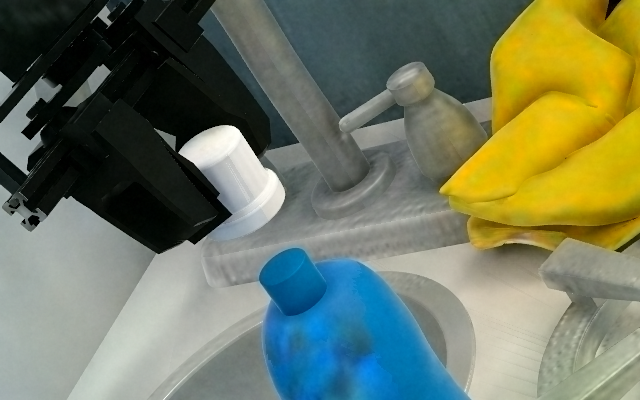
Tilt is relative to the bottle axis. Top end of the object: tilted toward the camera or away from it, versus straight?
Toward
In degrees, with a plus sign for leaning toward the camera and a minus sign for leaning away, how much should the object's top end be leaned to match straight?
-3°
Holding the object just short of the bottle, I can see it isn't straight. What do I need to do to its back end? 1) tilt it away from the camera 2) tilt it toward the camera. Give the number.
1
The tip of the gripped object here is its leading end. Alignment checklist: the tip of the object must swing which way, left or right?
right
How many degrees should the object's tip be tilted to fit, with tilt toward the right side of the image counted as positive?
4°
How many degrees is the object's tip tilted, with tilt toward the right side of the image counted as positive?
-4°
